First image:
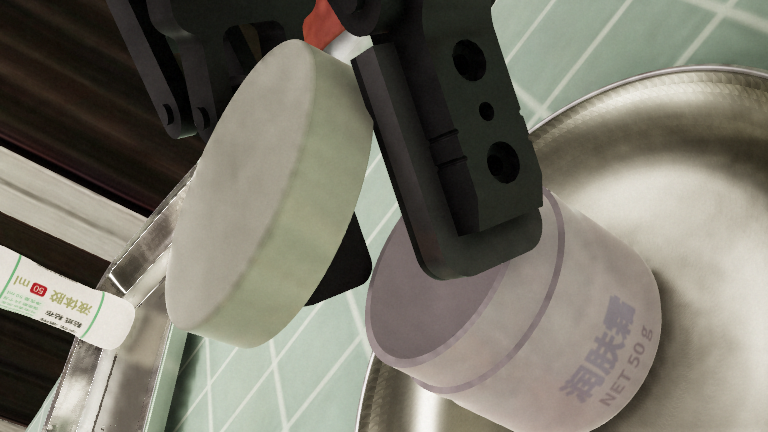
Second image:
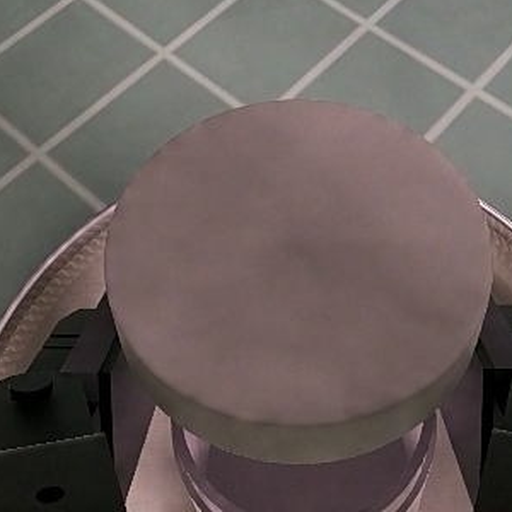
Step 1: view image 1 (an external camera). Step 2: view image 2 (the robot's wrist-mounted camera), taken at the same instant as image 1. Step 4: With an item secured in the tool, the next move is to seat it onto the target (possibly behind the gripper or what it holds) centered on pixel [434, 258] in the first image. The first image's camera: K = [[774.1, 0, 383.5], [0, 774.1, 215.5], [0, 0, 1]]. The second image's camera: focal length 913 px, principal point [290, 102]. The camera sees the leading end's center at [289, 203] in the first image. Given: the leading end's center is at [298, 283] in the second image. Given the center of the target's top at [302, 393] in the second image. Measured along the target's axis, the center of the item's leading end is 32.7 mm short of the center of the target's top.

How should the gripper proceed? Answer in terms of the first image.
Tilt the item's rear end 6° up in the image, pivoting on its leading end. Shift the item 4.1 mm up in the image. Then push it straight on.
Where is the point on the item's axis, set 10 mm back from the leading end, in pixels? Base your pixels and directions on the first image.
[238, 182]
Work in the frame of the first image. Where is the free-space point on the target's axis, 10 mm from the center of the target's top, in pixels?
[395, 236]
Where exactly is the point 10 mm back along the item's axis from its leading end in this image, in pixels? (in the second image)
[298, 243]
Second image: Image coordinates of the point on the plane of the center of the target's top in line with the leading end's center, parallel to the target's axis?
[302, 368]
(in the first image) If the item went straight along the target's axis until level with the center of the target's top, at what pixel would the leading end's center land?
[428, 279]
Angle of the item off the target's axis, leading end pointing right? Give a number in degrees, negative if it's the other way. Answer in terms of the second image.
-1
